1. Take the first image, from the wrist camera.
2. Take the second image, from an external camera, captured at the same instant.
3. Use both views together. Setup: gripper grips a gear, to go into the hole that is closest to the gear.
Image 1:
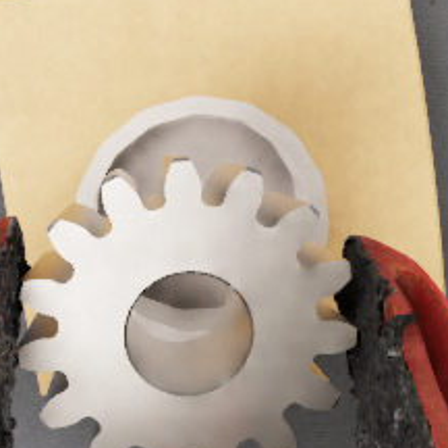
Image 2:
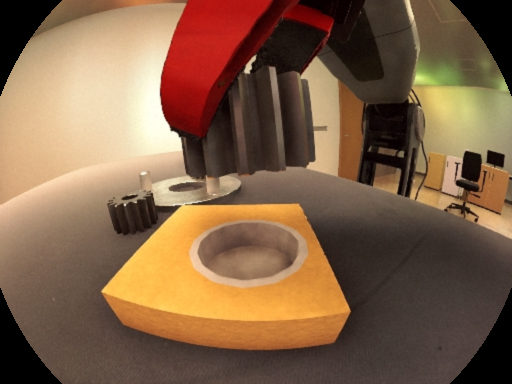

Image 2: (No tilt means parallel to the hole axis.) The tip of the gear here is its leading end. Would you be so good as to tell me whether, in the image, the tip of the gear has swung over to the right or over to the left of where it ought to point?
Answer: It has swung 4° over to the right.
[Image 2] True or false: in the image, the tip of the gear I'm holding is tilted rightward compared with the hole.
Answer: True
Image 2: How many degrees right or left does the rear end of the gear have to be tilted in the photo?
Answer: 4° right.
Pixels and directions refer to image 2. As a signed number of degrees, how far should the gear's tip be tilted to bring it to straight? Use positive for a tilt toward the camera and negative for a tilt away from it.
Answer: -2°
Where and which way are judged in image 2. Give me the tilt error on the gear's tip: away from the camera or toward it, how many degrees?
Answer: Toward the camera, 2°
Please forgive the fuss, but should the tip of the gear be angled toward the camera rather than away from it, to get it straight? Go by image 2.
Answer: No
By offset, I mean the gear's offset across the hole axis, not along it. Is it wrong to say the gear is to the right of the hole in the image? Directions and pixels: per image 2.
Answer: No
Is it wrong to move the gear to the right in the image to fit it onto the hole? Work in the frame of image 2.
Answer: Yes
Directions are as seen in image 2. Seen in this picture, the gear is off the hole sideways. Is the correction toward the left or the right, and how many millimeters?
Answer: Toward the left, 2.2 mm
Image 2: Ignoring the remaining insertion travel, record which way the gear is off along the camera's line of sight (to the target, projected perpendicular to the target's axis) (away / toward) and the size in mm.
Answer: Toward, 7.1 mm
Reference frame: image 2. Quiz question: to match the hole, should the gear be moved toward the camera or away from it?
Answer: Away from it
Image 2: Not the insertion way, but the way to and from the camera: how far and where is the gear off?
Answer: 7.1 mm too close to the camera
